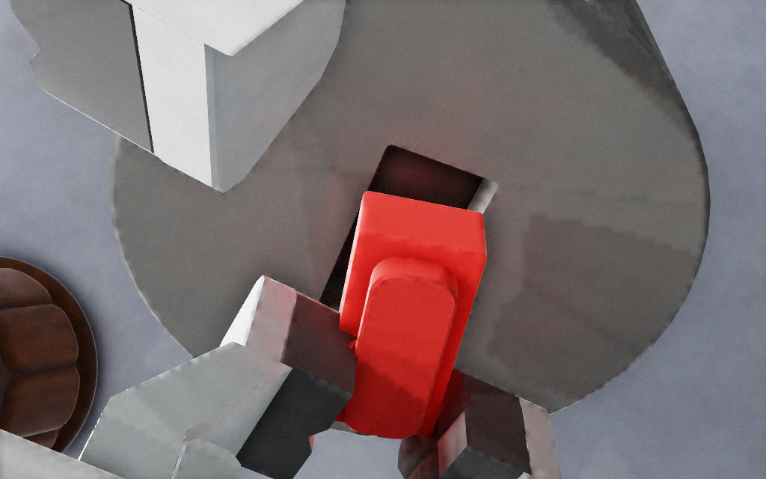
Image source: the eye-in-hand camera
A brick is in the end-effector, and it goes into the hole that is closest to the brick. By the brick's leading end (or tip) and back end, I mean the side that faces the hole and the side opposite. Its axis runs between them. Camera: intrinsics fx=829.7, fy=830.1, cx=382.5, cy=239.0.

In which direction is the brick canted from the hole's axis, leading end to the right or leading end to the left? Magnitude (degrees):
Left, 1 degree

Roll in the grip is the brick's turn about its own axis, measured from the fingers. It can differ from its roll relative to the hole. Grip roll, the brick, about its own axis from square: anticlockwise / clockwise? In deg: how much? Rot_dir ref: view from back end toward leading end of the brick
Anticlockwise, 18 degrees

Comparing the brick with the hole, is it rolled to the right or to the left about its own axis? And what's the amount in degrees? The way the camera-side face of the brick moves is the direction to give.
Left, 10 degrees

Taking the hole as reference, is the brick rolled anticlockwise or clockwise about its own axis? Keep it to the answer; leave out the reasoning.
Anticlockwise

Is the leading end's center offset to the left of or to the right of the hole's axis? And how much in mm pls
0 mm

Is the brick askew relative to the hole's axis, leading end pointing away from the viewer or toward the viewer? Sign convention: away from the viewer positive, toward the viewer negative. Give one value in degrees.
5

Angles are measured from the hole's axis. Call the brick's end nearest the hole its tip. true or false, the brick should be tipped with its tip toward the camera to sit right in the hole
true

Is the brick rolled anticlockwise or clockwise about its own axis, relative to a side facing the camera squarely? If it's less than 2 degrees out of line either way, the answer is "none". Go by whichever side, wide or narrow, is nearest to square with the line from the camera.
Clockwise

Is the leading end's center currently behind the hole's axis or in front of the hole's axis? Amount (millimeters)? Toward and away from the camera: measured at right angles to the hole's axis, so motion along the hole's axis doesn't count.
Behind, 1 mm

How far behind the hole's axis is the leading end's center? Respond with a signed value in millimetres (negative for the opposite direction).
1

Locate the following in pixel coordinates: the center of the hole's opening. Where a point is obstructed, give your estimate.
(402, 248)

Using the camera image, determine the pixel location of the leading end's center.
(400, 297)

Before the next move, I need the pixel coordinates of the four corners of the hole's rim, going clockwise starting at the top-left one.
(388, 143), (499, 183), (414, 337), (316, 305)

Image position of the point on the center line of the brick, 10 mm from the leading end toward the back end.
(398, 342)

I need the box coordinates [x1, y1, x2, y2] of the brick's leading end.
[326, 189, 485, 389]

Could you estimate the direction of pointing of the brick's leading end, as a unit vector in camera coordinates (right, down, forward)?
[0.05, -0.53, 0.84]

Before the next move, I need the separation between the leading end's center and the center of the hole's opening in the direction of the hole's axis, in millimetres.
10 mm

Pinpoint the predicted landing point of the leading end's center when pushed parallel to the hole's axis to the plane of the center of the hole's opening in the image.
(404, 251)
